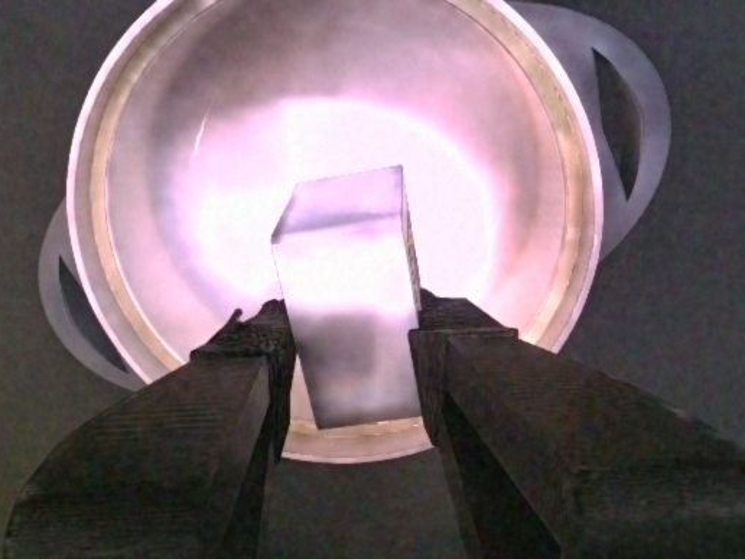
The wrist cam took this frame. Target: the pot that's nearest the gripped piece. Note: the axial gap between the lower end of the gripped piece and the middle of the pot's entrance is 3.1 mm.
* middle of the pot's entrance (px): (330, 243)
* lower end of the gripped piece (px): (366, 258)
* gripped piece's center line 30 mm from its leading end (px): (358, 318)
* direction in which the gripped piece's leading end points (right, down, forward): [0.08, -0.47, 0.88]
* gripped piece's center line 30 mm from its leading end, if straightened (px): (362, 315)
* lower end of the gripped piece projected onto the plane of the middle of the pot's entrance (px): (366, 253)
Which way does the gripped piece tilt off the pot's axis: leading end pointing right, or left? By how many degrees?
right, 1°
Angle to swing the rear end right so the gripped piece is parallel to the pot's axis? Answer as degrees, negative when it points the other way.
1
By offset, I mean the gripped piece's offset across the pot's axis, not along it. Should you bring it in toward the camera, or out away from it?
In toward the camera
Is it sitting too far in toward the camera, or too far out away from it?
Too far out away from it
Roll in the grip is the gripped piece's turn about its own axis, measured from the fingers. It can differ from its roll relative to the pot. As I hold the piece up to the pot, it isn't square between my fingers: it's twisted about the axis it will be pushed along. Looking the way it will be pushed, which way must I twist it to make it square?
Clockwise
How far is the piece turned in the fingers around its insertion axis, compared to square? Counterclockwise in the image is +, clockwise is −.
10°
